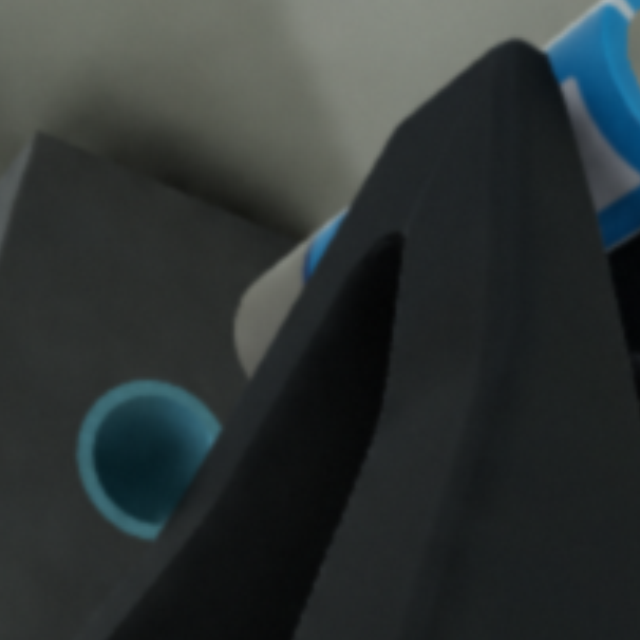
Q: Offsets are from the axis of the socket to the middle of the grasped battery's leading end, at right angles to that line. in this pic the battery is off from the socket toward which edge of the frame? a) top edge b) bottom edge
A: b
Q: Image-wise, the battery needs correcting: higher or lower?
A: Higher
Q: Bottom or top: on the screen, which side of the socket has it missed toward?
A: bottom
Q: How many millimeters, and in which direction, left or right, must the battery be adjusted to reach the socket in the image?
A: 2.0 mm, right
